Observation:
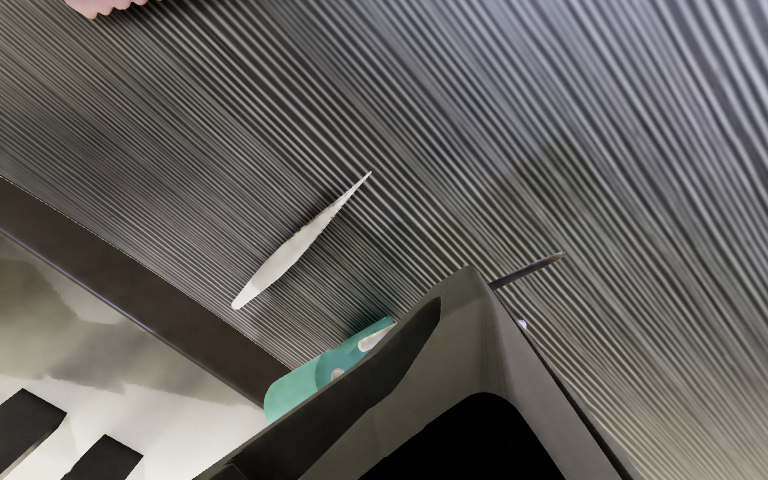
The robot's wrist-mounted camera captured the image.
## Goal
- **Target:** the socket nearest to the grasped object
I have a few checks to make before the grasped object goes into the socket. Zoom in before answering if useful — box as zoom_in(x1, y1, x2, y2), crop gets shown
zoom_in(310, 310, 410, 410)
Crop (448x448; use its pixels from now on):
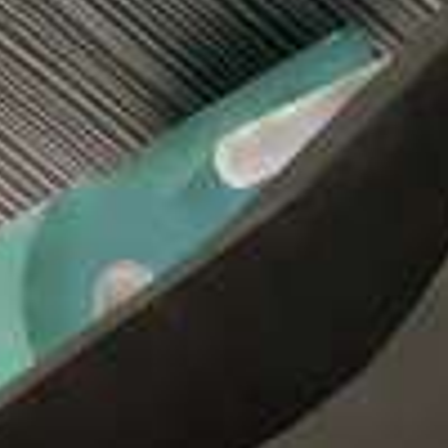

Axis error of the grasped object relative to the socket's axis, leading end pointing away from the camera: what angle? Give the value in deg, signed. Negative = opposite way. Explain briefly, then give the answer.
If it were straight, the grasped object would be seen about 46° from end-on
It's seen about 35° from end-on
Its tail end leans 46 - 35 = 11° toward the camera, so its leading end points away from the camera
Answer: 11

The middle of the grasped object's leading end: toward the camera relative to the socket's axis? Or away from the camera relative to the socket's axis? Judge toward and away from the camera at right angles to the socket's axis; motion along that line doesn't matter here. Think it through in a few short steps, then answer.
Leading end at (234, 160), socket at (130, 304)
Gap along the axis ≈ 10.2 mm
Pushed straight in, it lands at (155, 203)
Its miss has a component of 61.6 px away from the camera
Scale that way ≈ 9.72 px/mm
Offset = 61.6 / 9.72 = 6.3 mm
Answer: Away

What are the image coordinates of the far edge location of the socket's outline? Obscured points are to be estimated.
(154, 291)

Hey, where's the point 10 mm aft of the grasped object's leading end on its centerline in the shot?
(305, 127)

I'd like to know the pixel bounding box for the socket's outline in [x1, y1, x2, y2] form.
[102, 268, 157, 341]

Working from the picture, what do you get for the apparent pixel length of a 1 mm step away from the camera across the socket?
10.3

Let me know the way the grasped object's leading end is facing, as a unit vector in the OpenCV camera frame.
[-0.58, 0.48, 0.65]

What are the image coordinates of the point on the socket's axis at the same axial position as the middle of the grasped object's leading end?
(213, 263)
